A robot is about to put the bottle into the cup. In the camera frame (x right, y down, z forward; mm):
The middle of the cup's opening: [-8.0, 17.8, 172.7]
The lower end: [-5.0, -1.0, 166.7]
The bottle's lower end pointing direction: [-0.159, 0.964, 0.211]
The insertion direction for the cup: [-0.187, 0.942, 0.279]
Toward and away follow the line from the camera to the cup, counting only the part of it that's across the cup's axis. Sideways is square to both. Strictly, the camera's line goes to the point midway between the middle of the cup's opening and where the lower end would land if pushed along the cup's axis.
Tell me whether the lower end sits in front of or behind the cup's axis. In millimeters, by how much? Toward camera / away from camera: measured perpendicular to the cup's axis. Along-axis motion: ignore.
In front, 0.4 mm
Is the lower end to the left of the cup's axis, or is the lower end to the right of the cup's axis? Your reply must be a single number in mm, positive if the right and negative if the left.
-0.7
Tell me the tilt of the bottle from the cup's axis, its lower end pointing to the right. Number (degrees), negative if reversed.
2
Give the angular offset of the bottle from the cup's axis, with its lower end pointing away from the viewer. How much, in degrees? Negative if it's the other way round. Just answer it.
-4
